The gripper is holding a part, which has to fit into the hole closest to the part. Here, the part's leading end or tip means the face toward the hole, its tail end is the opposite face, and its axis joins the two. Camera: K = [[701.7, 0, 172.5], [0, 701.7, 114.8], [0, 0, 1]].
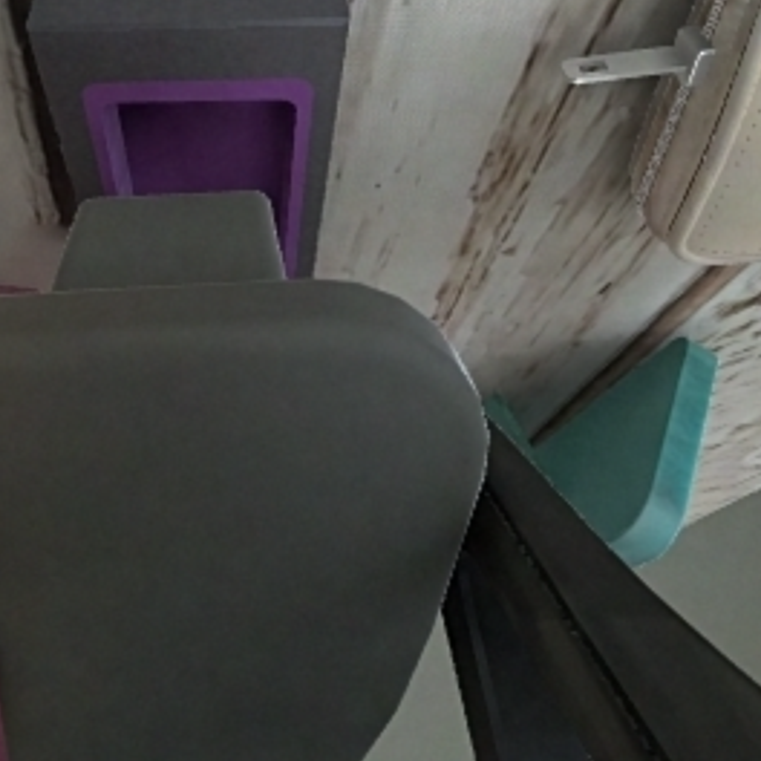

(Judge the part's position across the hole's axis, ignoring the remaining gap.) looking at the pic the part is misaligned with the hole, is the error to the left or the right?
to the left
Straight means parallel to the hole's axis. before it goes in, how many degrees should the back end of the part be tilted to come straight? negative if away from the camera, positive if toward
-26°
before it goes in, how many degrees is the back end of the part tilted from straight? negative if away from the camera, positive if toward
+26°
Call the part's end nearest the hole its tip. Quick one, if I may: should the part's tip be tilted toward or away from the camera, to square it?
Toward
